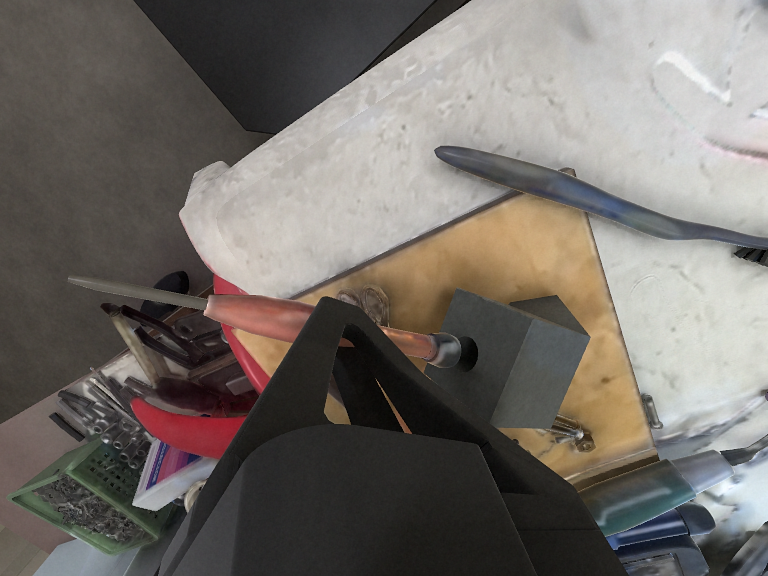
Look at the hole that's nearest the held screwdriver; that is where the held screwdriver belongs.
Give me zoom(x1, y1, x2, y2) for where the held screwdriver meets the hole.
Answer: zoom(360, 270, 500, 410)
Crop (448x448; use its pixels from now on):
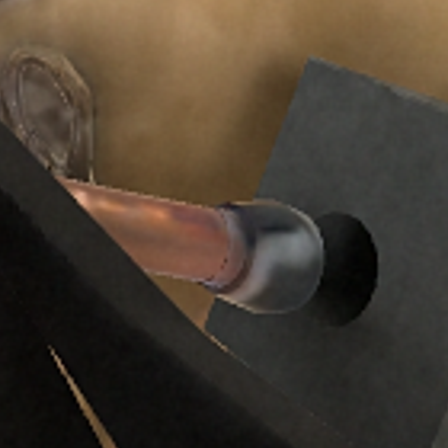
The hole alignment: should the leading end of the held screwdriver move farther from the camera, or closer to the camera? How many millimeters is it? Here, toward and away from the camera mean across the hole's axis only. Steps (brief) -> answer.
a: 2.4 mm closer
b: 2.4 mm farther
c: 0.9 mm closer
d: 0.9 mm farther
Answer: Leading end at (296, 262), hole at (332, 269)
Gap along the axis ≈ 4.1 mm
Pushed straight in, it lands at (318, 266)
Its miss has a component of 14.1 px farther from the camera
Scale that way ≈ 5.97 px/mm
Offset = 14.1 / 5.97 = 2.4 mm
Answer: a
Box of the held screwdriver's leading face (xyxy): [263, 216, 331, 310]
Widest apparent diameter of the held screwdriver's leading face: 94 px
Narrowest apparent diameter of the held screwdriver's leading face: 67 px
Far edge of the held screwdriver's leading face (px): (264, 256)
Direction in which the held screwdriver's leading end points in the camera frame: [0.82, 0.23, 0.53]
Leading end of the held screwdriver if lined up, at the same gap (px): (310, 264)
